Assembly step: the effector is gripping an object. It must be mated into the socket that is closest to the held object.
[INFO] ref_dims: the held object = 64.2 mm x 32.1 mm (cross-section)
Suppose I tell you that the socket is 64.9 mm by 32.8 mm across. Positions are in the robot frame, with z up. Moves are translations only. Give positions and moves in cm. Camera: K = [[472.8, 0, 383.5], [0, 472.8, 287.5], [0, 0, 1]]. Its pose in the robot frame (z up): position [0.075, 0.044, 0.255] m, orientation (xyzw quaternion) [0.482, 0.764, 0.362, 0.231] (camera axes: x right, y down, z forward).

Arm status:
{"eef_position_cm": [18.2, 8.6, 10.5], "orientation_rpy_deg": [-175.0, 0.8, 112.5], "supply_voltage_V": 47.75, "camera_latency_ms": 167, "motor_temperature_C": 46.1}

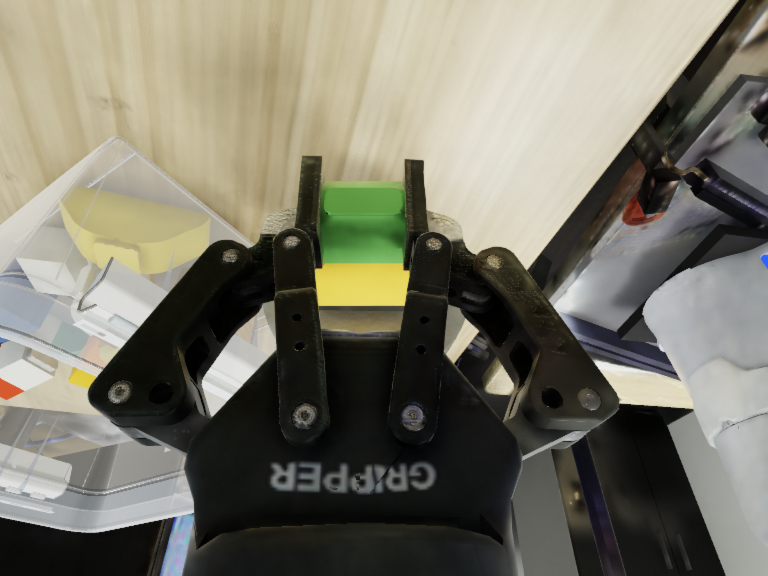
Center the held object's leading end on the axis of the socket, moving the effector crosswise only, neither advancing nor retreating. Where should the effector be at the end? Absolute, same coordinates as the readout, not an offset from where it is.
[18.1, 8.6, 10.2]
